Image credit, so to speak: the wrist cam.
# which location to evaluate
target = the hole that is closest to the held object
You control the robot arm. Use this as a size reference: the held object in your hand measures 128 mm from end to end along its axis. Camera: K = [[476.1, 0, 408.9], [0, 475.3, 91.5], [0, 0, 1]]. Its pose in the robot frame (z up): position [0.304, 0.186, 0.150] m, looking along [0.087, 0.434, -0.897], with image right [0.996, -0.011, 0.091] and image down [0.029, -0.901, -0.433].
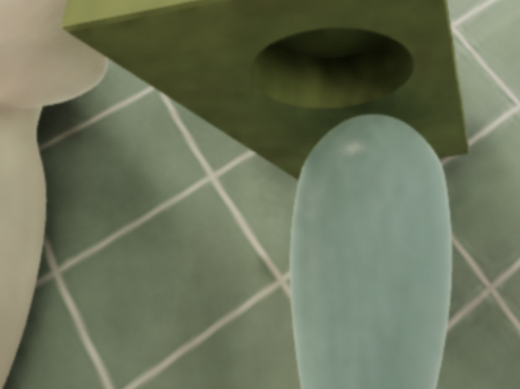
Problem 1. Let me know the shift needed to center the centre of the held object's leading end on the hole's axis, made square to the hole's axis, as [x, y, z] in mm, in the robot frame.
[-7.9, -0.8, 14.9]

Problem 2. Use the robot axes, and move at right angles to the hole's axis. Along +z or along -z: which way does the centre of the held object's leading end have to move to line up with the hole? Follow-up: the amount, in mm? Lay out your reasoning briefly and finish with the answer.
Move right ≈ -7.7 mm, along [0.99, 0.10, 0.02]
Move to the far side ≈ -15.1 mm, along [0.02, 0.00, -1.00]
z: -7.7 × 0.02 + -15.1 × -1.0 = 14.9 mm
So: 14.9 mm +z

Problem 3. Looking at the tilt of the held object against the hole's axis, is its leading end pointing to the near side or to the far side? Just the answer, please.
Near side

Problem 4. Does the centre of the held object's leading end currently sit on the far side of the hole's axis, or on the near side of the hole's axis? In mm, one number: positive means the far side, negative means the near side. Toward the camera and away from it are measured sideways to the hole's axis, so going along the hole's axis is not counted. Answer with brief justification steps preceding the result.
Leading end at [374, 117], hole at [332, 74]
Gap along the axis ≈ 3.1 mm
Pushed straight in, it lands at [373, 103]
Its miss has a component of 32.5 px to the far side
Scale that way ≈ 2.16 px/mm
Offset = 32.5 / 2.16 = 15.0 mm
So: 15.0

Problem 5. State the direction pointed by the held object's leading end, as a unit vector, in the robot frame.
[0.00, 0.99, 0.10]

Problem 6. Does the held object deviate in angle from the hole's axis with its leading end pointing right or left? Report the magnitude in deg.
6 deg right

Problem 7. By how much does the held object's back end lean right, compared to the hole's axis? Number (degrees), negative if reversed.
-6

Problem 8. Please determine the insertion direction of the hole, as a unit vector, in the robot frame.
[-0.10, 0.99, 0.00]

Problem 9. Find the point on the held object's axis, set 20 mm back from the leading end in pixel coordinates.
[371, 212]

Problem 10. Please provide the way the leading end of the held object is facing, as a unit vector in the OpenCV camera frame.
[0.00, -0.94, 0.34]

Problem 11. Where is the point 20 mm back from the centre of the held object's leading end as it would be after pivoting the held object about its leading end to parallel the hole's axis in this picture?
[382, 210]
